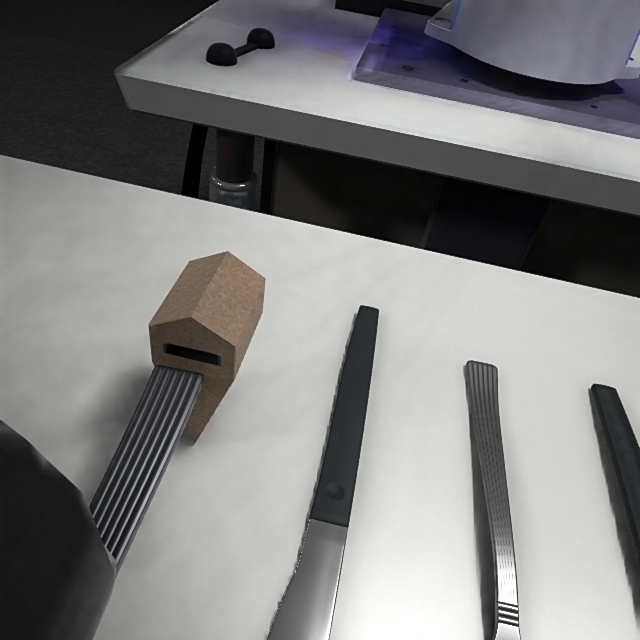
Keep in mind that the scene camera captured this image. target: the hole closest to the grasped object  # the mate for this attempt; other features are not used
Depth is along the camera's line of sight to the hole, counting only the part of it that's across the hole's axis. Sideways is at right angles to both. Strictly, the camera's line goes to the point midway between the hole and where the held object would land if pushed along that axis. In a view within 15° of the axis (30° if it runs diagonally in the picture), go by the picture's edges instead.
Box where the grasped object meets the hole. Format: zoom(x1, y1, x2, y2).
zoom(70, 320, 300, 550)
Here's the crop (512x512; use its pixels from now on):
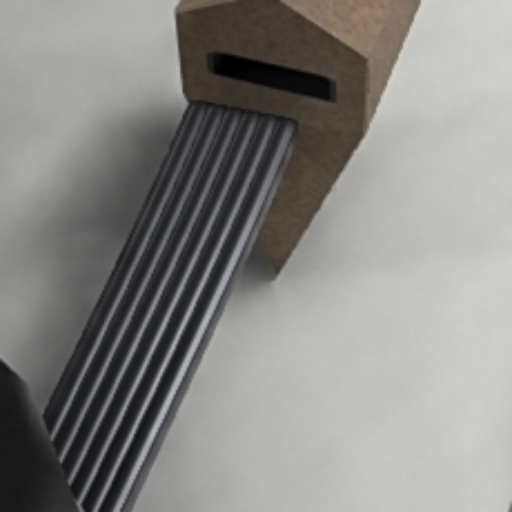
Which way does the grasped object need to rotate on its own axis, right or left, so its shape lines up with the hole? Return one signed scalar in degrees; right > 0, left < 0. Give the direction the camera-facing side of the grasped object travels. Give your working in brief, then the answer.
Across its leading end, its midline runs from (193, 99) to (301, 121)
Matched to the hole, that would run from (192, 98) to (301, 122)
So it's rolled about 2° left
=> 2
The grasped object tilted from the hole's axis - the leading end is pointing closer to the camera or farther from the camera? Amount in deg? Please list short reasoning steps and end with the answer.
If it were straight, the grasped object would be seen about 52° from end-on
It's seen about 55° from end-on
Its back end leans 55 - 52 = 3° farther from the camera, so its leading end points closer to the camera
=> Closer, 3 degrees
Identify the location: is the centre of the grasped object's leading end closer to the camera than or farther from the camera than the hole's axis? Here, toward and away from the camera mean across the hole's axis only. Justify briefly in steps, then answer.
Leading end at (247, 110), hole at (271, 75)
Gap along the axis ≈ 3.9 mm
Pushed straight in, it lands at (257, 90)
Its miss has a component of 18.9 px farther from the camera
Scale that way ≈ 4.74 px/mm
Offset = 18.9 / 4.74 = 4.0 mm
=> Farther
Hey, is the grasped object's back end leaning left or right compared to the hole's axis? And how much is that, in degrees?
Right, 2 degrees
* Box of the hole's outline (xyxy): [212, 54, 330, 99]
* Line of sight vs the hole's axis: 50 degrees
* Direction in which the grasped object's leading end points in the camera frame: [0.17, -0.69, 0.70]
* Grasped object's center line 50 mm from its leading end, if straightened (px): (69, 446)
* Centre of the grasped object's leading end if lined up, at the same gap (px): (261, 95)
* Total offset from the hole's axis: 4.1 mm
